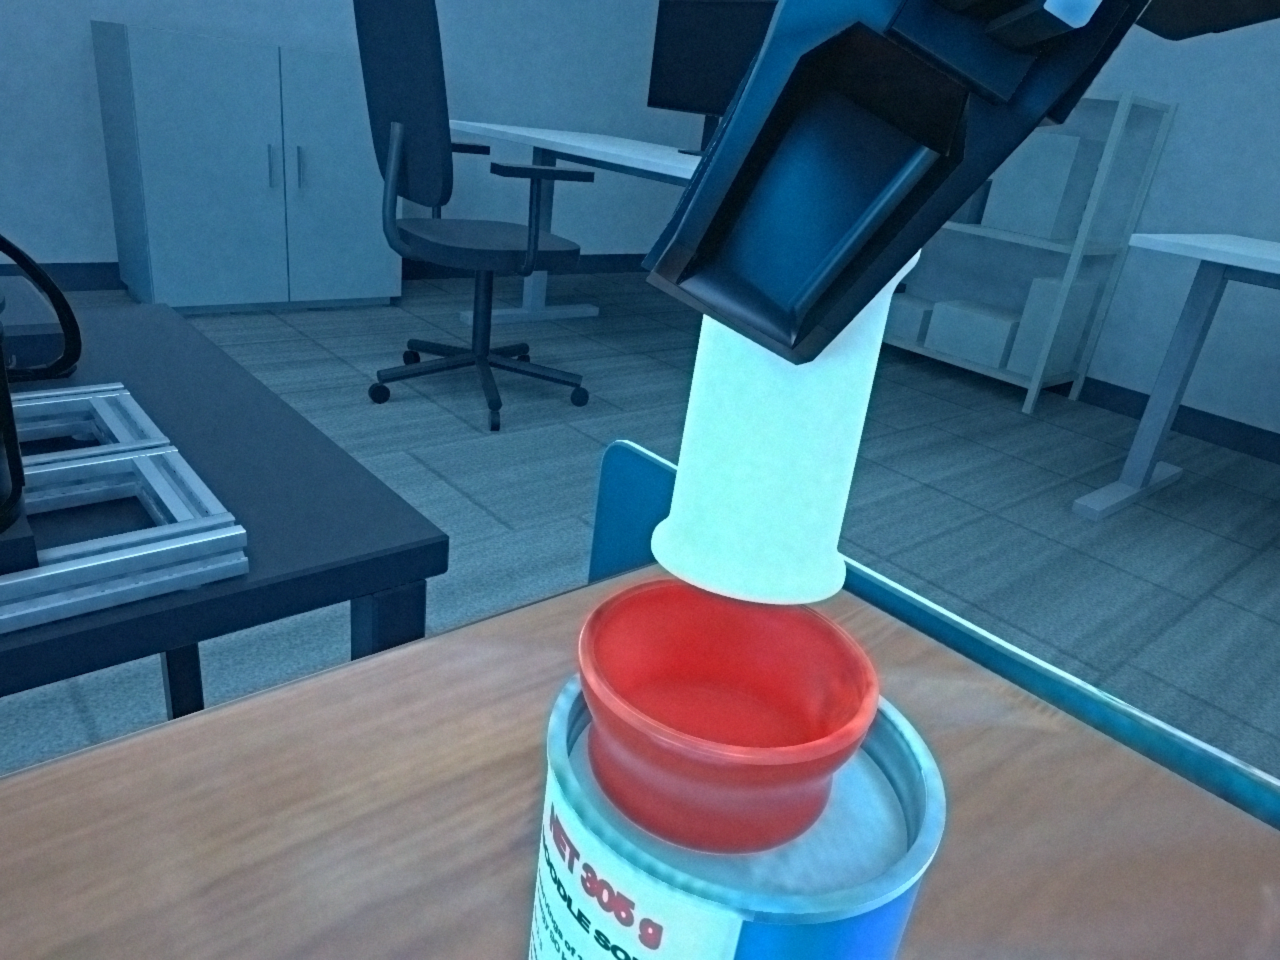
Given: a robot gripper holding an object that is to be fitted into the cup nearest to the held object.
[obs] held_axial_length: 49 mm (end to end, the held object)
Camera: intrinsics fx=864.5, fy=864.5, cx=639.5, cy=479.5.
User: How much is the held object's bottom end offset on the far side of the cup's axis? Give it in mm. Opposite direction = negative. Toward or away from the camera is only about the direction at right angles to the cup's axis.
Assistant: 0.1
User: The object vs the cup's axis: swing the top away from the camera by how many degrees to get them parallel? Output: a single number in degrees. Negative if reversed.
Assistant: -6.3
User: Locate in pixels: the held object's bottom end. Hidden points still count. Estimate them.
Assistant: (746, 562)
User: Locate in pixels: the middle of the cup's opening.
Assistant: (728, 651)
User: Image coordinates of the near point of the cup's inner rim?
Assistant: (711, 739)
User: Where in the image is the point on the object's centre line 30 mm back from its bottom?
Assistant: (783, 366)
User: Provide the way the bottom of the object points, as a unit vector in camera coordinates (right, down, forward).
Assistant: [-0.14, 0.94, 0.30]
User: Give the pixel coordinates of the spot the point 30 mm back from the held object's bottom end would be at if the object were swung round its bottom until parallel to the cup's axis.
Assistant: (783, 371)
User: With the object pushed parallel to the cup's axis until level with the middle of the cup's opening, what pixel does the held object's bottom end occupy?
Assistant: (728, 651)
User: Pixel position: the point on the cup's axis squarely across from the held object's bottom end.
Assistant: (746, 562)
